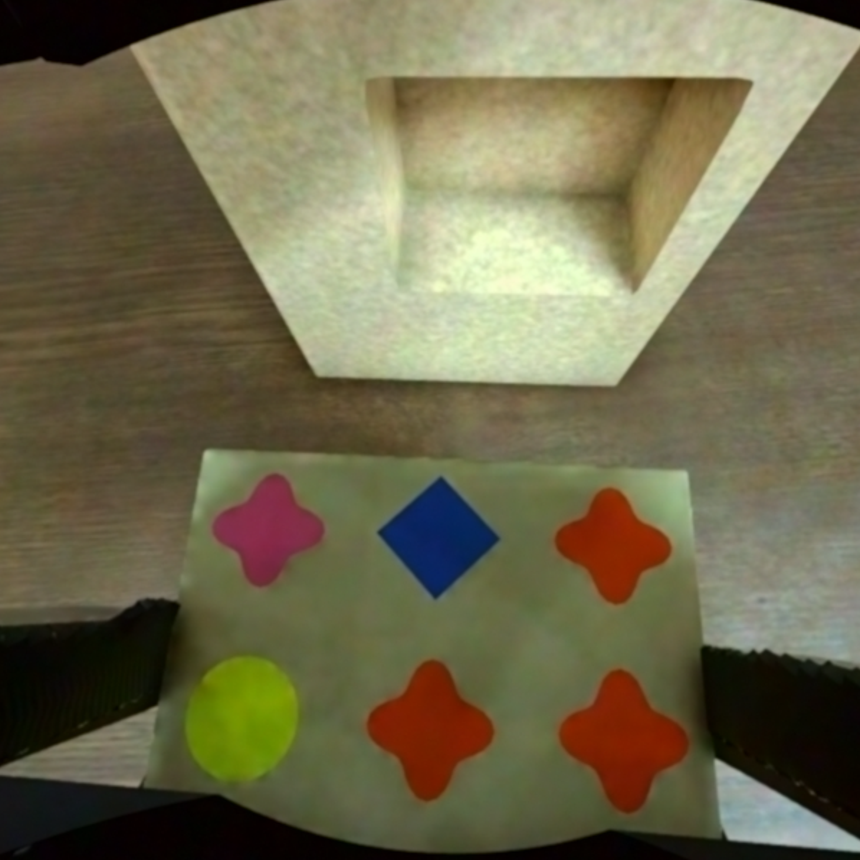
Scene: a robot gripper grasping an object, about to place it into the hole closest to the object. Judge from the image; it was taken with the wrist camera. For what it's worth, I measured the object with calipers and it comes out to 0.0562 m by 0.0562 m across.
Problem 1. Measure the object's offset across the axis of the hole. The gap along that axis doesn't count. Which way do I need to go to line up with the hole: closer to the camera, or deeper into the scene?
Deeper into the scene.
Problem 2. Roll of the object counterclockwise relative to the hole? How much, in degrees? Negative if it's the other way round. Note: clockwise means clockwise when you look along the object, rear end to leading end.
-1
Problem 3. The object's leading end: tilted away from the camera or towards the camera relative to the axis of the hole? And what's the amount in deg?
0°
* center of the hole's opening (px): [530, 212]
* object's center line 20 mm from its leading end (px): [436, 631]
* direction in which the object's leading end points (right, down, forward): [0.06, -0.95, 0.31]
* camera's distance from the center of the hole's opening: 11.7 cm
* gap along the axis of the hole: 56.9 mm
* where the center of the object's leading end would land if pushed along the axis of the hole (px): [455, 207]
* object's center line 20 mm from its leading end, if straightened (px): [436, 631]
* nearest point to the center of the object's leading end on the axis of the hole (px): [531, 505]
